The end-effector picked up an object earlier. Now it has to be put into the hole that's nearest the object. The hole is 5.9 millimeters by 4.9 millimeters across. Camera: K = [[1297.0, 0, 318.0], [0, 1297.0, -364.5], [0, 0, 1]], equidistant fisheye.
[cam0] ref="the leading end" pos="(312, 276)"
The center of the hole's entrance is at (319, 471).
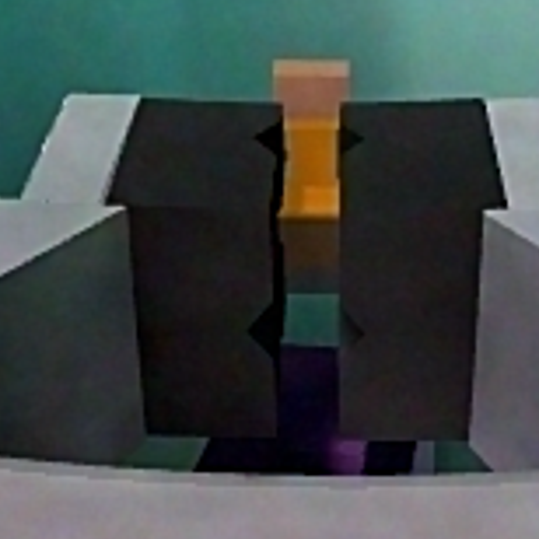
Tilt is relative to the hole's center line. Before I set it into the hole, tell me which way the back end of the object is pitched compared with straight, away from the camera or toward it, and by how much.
Toward the camera by 12°

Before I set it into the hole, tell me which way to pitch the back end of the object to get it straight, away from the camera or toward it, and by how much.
Away from the camera by 12°

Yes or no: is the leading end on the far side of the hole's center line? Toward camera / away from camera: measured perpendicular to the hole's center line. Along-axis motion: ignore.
yes

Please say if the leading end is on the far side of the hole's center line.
yes

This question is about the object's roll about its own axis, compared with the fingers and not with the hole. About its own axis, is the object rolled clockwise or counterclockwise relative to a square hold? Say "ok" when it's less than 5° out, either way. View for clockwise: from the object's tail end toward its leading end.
ok

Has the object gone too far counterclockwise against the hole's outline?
Yes

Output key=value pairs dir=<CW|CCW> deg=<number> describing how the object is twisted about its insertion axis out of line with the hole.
dir=CCW deg=8

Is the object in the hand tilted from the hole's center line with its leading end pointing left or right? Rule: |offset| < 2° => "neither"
neither
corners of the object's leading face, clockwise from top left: (277, 258), (349, 258), (349, 294), (274, 293)
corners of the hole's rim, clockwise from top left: (285, 450), (365, 455), (356, 492), (272, 486)
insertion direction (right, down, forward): [0.02, 1.00, -0.04]
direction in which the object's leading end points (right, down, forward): [0.01, 0.98, 0.18]
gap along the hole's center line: 13.5 mm
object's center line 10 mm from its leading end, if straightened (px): (309, 149)
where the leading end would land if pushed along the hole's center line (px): (316, 428)
